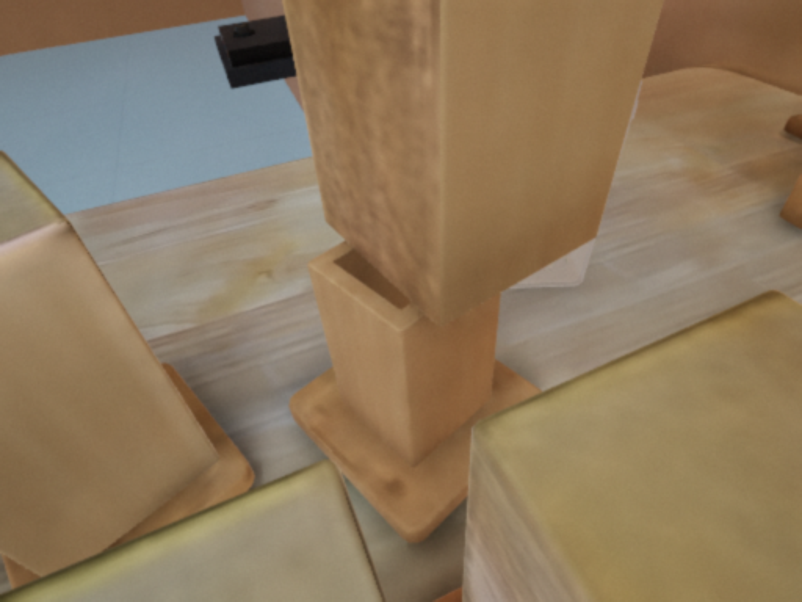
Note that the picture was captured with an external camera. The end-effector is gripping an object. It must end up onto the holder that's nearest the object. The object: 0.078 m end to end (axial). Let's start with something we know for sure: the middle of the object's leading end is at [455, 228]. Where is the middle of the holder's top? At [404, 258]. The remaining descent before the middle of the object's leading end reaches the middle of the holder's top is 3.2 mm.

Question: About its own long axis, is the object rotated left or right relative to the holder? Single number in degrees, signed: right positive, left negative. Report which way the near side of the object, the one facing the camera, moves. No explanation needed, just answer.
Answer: -7.6
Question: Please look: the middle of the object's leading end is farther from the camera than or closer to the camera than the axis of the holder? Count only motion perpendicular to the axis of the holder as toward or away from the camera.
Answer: farther
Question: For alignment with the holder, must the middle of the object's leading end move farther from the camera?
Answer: no
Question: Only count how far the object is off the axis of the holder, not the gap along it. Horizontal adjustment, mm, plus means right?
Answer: -11 mm
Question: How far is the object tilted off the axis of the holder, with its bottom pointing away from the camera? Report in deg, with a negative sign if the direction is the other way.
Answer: 1.2
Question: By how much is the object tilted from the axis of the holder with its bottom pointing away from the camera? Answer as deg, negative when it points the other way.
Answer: 1.2
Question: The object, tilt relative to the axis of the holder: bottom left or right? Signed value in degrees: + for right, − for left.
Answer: -0.8
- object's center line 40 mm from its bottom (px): [460, 27]
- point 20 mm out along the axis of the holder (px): [397, 174]
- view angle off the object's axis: 53.7°
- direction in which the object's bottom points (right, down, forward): [0.06, 0.71, 0.70]
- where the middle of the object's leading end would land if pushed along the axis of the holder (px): [454, 240]
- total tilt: 1.4°
